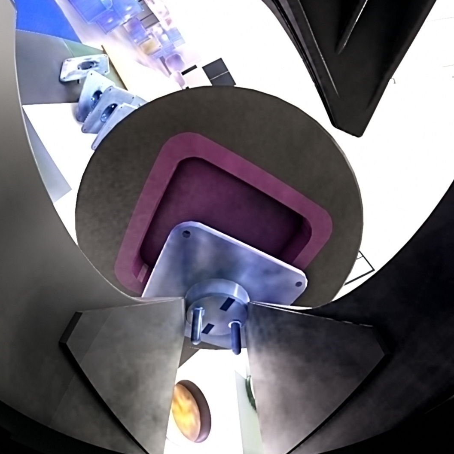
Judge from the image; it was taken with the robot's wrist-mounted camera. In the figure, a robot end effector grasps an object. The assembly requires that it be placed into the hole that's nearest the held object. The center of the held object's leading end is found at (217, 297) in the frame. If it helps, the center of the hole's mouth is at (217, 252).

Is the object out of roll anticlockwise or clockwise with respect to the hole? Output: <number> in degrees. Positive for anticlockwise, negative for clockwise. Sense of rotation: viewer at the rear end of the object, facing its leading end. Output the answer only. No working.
0
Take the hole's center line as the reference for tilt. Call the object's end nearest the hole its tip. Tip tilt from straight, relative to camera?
5° toward the camera.
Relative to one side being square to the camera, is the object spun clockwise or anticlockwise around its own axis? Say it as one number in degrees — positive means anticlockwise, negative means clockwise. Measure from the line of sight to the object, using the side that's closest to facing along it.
-26
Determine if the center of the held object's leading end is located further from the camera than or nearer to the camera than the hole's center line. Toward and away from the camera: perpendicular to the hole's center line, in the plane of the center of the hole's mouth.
further
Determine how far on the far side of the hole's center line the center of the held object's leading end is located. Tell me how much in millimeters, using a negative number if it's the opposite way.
20
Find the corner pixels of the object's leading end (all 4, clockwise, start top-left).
(180, 212), (313, 275), (241, 348), (134, 314)
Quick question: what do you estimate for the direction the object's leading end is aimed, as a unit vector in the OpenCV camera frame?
[-0.08, -0.60, 0.79]
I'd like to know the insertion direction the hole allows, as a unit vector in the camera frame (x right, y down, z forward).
[-0.09, -0.52, 0.85]
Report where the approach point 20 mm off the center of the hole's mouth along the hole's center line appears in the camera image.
(216, 278)
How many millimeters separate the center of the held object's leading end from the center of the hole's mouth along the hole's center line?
8 mm
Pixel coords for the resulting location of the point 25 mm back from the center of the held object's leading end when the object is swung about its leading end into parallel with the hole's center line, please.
(216, 338)
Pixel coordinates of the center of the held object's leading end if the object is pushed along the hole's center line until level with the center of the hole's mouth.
(217, 287)
